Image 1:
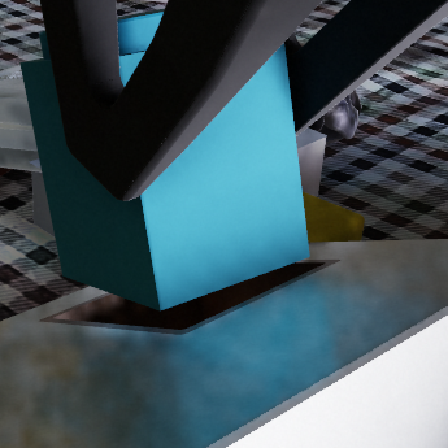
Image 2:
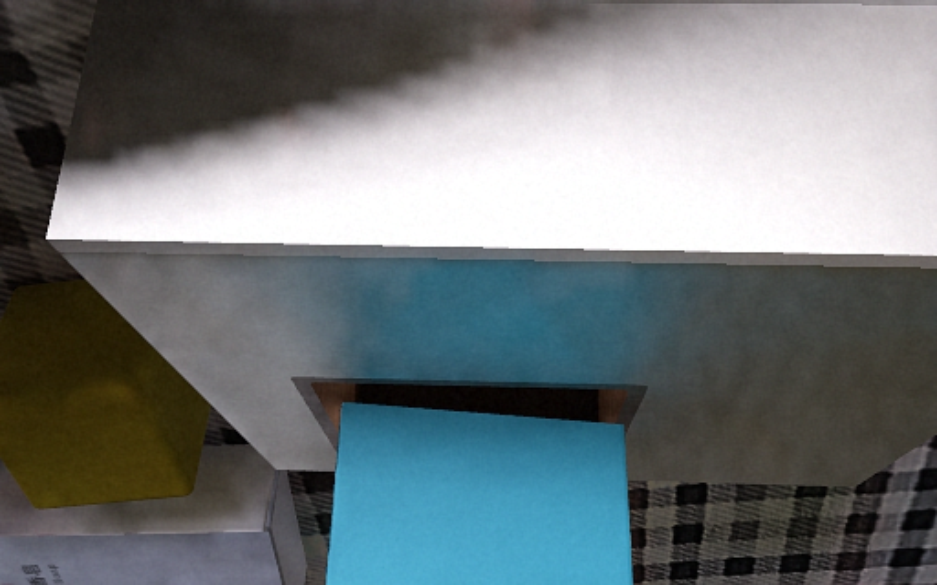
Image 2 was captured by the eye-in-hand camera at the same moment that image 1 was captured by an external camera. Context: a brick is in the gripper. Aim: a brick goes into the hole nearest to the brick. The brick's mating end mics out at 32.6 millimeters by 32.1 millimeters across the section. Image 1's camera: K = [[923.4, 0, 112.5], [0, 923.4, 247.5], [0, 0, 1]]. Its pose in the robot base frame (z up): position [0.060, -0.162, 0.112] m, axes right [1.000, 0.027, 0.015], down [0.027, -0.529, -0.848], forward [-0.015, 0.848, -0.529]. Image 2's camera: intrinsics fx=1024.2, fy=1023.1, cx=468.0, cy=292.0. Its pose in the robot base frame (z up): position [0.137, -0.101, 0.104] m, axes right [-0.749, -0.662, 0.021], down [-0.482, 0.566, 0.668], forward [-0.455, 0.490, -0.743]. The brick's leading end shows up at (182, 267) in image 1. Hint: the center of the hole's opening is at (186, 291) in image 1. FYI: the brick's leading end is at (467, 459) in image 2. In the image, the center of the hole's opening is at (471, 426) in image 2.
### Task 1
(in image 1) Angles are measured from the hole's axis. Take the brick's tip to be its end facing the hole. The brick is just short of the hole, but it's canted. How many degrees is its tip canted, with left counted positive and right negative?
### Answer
+4°
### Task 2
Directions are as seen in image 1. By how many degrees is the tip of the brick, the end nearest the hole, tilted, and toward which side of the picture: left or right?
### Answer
4° to the left
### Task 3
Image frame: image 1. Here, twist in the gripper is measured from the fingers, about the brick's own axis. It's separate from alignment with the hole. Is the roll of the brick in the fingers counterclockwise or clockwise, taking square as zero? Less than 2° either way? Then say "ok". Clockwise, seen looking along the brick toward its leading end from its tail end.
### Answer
Clockwise
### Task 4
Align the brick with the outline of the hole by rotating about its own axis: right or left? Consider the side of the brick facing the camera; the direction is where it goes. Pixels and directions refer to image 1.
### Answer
Right
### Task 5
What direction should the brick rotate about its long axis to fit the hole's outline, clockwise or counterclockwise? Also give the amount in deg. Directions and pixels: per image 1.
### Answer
Counterclockwise, 8°
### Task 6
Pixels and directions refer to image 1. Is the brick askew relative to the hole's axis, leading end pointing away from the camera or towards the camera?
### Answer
Away
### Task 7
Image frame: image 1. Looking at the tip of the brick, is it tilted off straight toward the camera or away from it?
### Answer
Away
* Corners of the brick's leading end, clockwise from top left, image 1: (59, 278), (199, 232), (314, 256), (160, 313)
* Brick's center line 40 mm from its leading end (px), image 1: (149, 36)
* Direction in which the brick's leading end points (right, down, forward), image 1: [0.15, 0.95, 0.26]
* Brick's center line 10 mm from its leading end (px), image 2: (464, 538)
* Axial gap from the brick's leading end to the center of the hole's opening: 4.2 mm
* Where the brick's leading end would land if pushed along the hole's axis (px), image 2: (469, 426)
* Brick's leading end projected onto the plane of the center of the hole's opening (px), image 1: (187, 290)
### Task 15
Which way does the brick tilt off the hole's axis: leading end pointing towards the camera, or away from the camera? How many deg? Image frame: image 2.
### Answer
Away, 7°
